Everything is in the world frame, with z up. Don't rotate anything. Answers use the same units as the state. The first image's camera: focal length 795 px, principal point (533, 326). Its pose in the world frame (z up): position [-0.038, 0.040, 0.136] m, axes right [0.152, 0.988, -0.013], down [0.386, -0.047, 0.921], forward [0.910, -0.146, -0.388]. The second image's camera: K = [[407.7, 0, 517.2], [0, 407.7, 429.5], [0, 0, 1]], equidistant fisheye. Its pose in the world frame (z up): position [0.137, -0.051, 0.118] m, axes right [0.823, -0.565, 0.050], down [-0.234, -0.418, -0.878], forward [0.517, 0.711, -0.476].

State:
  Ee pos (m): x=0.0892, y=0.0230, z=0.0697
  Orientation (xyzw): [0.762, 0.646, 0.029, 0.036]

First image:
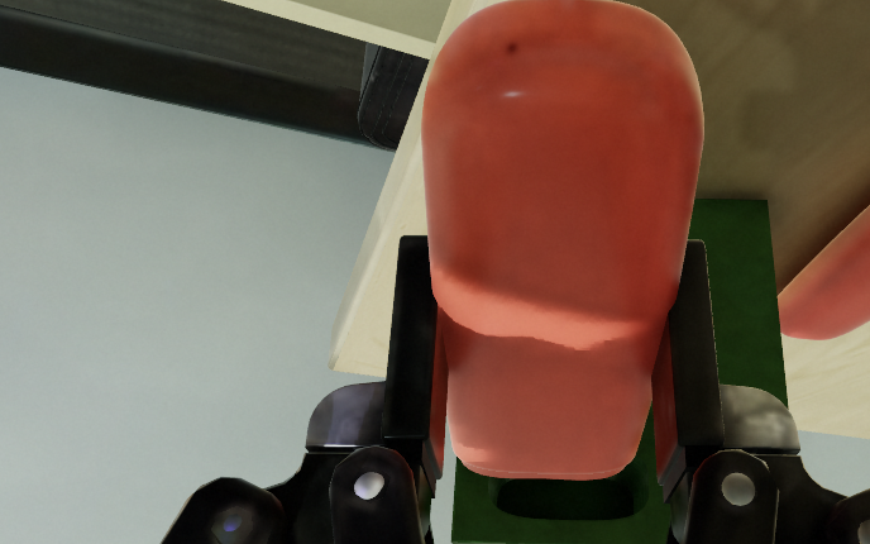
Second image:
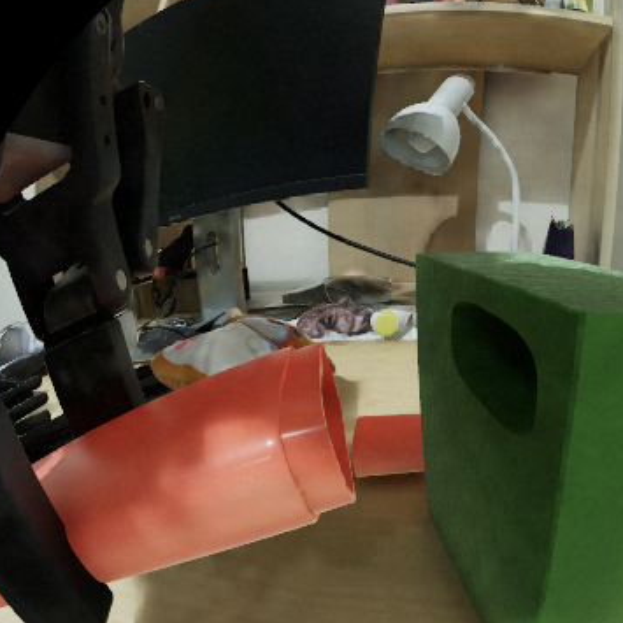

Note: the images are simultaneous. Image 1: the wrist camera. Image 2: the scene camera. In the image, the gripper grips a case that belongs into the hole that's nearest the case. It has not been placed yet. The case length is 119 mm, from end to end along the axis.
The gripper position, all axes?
x=0.0892, y=0.0230, z=0.0697

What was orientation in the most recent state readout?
[0.762, 0.646, 0.029, 0.036]

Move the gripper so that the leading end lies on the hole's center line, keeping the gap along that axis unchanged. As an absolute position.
x=0.0901, y=0.0296, z=0.0722
